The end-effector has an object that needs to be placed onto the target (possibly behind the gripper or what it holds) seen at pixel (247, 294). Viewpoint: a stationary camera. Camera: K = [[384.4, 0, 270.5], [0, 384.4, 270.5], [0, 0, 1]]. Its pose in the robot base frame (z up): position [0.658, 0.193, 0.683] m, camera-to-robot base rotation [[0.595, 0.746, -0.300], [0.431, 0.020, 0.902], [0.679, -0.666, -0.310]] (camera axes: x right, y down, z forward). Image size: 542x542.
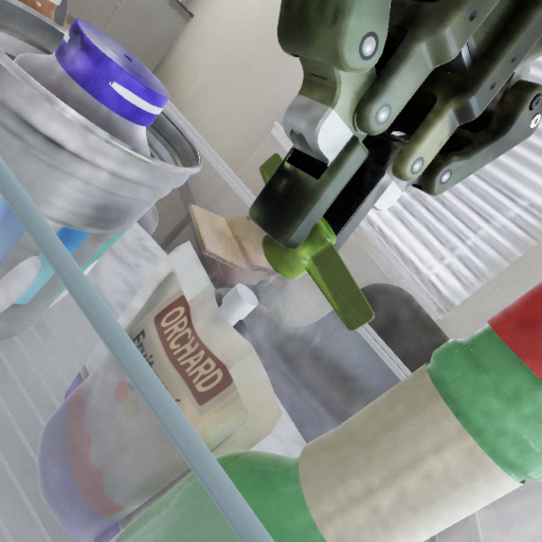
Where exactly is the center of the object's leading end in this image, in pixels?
[275, 260]

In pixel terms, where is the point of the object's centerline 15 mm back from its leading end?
[311, 234]

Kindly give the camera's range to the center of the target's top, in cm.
13.0 cm

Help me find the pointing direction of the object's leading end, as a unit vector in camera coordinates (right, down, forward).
[-0.74, 0.55, 0.39]

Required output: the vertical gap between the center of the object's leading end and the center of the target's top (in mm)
14.3

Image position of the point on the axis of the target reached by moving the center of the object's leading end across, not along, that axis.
[276, 265]

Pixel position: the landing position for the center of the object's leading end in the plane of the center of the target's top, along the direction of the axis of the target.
[247, 288]

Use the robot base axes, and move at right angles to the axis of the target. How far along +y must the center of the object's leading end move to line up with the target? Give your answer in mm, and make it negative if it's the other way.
-3.1

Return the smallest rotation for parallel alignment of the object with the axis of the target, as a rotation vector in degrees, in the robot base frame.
[-3, -9, 0]

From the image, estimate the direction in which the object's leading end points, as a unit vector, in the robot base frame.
[-0.15, 0.05, -0.99]

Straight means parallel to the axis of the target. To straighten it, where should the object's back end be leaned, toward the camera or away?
It should be leaned away from the camera.

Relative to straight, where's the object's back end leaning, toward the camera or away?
It's leaning toward the camera.

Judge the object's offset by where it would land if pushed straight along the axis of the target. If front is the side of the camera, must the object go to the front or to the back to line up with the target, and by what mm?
To the front, 3.7 mm.

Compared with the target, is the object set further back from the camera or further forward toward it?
Further back

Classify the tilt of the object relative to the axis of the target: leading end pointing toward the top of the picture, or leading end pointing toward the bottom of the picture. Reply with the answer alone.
Up
